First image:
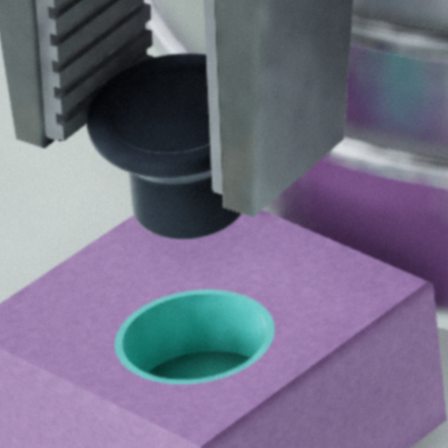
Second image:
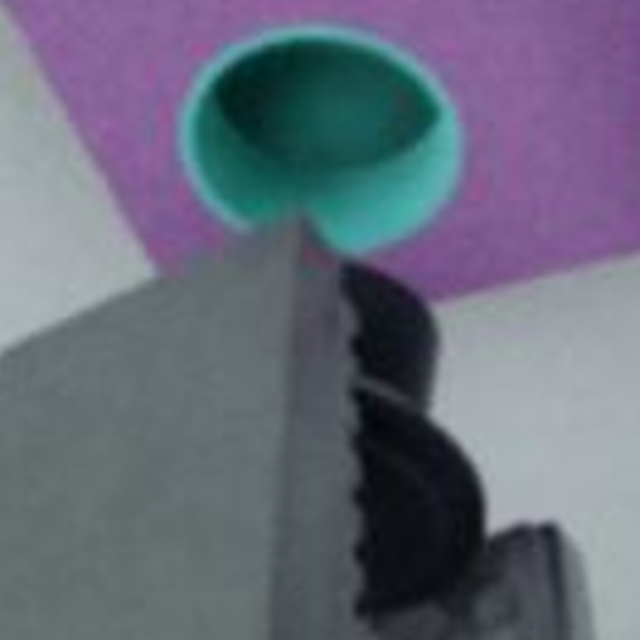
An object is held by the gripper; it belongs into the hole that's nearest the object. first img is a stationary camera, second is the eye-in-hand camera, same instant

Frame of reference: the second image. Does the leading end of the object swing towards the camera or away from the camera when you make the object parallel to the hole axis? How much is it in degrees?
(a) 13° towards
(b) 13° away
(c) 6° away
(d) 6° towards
c

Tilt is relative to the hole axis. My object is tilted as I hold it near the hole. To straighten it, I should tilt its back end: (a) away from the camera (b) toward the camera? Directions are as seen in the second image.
b

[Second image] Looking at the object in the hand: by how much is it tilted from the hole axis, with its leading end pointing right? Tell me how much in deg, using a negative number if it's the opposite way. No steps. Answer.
2

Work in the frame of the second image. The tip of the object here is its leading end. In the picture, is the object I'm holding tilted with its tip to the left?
No
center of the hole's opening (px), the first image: (194, 336)
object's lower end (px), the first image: (190, 202)
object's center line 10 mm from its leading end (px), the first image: (182, 146)
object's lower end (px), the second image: (330, 333)
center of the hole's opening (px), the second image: (321, 145)
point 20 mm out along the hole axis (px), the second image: (301, 310)
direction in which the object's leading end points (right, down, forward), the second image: [0.05, -0.72, 0.69]
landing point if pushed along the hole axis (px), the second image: (348, 148)
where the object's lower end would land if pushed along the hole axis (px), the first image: (209, 331)

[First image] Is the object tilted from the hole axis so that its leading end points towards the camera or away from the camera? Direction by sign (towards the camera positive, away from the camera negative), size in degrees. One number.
-7

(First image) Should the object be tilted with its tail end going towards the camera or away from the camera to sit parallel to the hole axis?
away
